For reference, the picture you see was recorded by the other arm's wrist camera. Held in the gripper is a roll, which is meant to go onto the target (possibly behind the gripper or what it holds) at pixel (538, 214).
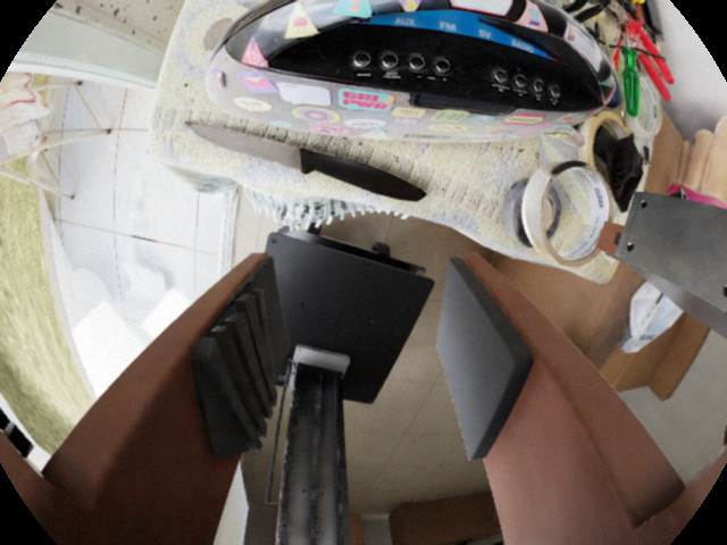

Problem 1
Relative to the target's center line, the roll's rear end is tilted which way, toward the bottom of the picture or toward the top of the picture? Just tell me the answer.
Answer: Up
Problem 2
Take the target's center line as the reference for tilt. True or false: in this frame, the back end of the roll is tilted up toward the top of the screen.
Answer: True
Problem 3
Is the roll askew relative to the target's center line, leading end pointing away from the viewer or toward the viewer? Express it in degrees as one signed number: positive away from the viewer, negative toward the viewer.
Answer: 6
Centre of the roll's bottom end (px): (561, 210)
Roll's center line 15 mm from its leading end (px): (571, 212)
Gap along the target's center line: 31 mm
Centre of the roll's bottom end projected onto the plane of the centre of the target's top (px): (542, 203)
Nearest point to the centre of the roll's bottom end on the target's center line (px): (557, 222)
